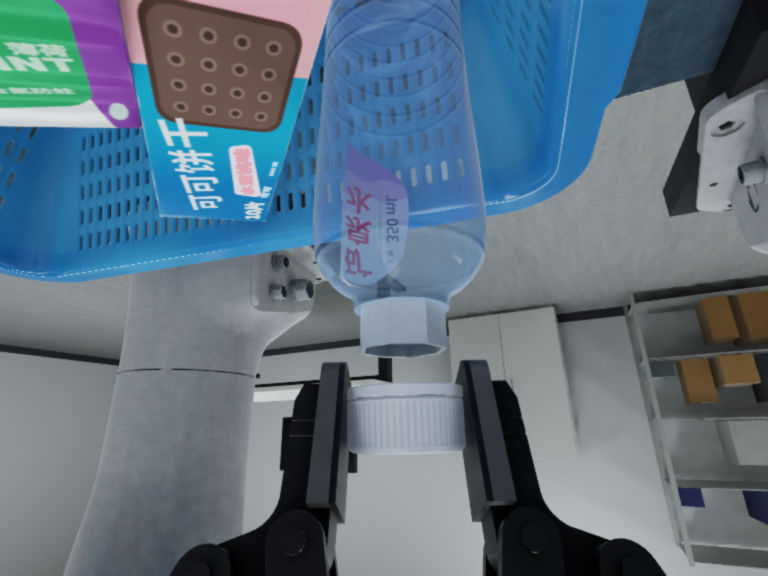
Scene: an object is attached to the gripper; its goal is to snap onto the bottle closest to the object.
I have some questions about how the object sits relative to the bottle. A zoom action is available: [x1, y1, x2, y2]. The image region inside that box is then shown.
[330, 290, 510, 470]
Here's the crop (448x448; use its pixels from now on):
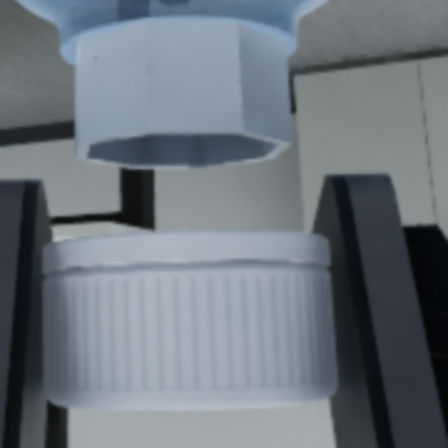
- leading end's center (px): [184, 243]
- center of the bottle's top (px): [181, 151]
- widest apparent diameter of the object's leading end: 286 px
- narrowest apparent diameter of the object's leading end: 26 px
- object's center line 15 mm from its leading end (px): [189, 381]
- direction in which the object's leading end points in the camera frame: [-0.02, -0.95, 0.32]
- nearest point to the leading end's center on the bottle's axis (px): [184, 246]
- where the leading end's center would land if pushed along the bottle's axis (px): [181, 145]

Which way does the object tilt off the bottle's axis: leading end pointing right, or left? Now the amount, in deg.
0 deg
